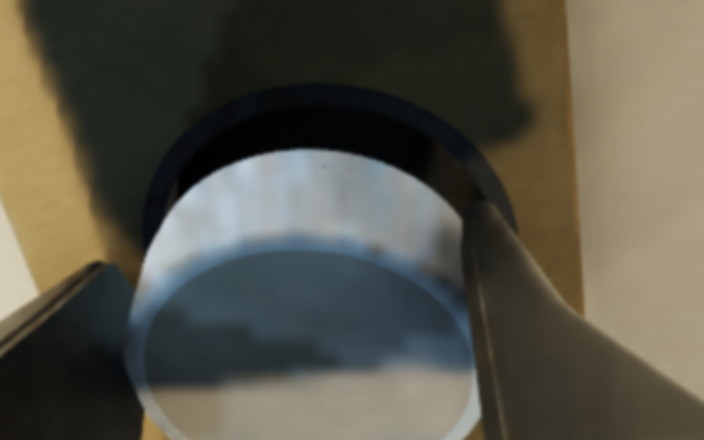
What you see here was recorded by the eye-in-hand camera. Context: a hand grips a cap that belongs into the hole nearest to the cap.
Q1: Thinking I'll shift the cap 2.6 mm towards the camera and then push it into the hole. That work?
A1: Not yet. That move goes the wrong way. Tilt the cap's rear end 3° left and 4° towards the camera, pivoting on its leading end. Move the cap 2.6 mm away from the camera. Then slide it straight in.

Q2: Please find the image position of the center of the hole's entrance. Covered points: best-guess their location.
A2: (327, 253)

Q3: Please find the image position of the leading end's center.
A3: (316, 286)

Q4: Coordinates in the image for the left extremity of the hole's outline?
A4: (163, 226)

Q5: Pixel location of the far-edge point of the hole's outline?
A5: (307, 375)

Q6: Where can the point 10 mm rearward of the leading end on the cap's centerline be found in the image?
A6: (310, 347)

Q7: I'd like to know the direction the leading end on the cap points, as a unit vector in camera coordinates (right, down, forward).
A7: [0.07, -0.64, 0.76]

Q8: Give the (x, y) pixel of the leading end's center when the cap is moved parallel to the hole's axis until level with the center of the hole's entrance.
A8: (324, 234)
